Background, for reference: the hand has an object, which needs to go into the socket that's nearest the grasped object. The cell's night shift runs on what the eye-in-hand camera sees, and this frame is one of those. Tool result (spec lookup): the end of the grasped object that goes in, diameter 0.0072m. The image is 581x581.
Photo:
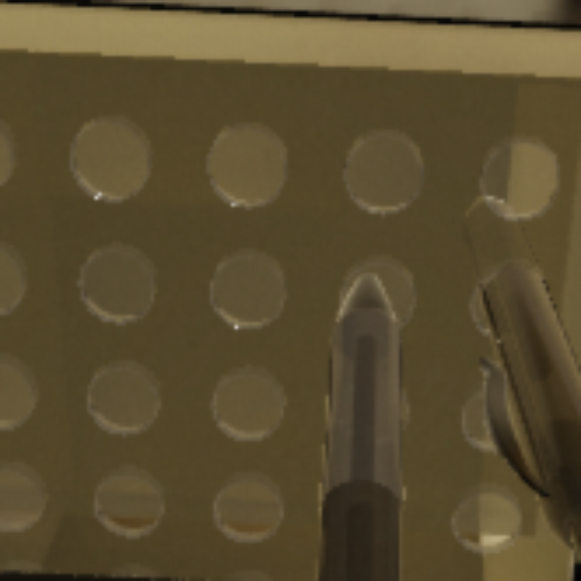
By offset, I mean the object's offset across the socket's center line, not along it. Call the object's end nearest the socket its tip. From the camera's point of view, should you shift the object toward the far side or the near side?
The far side
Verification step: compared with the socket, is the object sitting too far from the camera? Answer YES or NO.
NO
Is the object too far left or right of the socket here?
left
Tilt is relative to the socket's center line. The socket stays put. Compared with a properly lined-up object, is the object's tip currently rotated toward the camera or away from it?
The tip is rotated 12° toward the camera.
